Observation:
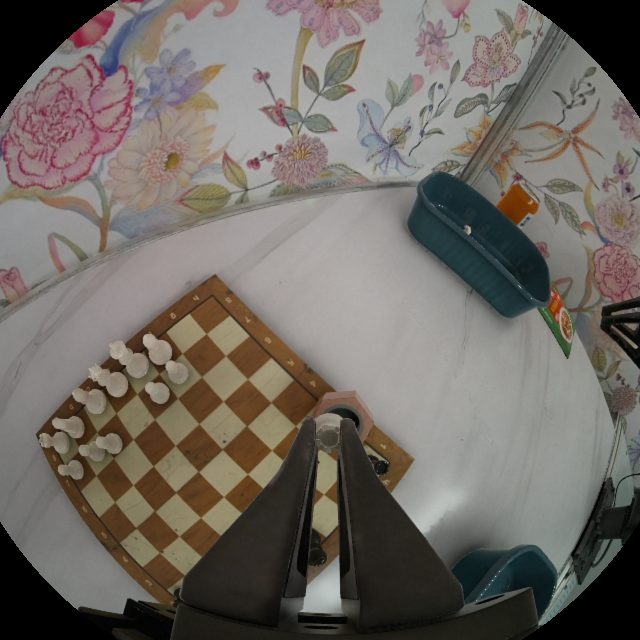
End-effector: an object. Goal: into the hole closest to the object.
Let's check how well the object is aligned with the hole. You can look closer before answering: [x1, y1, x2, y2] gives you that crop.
[260, 350, 410, 500]
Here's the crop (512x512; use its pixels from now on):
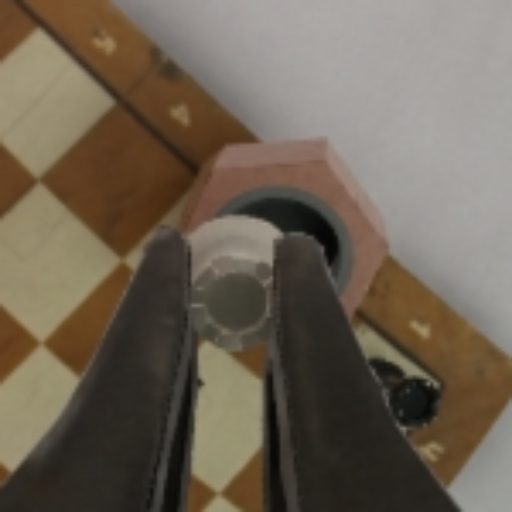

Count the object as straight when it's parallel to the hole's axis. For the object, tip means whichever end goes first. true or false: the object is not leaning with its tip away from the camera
false

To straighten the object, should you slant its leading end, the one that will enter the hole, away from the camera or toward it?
toward

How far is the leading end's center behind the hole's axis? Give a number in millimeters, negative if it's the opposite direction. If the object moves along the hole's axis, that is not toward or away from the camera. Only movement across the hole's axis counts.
-8.3

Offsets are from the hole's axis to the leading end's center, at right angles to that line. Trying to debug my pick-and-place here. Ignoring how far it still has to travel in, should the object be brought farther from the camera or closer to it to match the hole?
Farther

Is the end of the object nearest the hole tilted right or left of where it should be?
left

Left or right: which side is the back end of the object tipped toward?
Right

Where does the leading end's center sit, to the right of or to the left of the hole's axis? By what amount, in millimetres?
Left, 5.3 mm

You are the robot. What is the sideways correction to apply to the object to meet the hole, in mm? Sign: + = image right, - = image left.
+5.3 mm
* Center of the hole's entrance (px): (276, 258)
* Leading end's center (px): (236, 279)
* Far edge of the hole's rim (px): (262, 314)
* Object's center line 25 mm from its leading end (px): (236, 302)
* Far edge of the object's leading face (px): (221, 341)
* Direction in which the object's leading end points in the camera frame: [0.03, 0.32, 0.95]
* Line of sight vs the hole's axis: 20°
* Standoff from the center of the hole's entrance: 36.0 mm
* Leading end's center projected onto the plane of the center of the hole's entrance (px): (257, 209)
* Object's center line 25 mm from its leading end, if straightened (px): (212, 355)
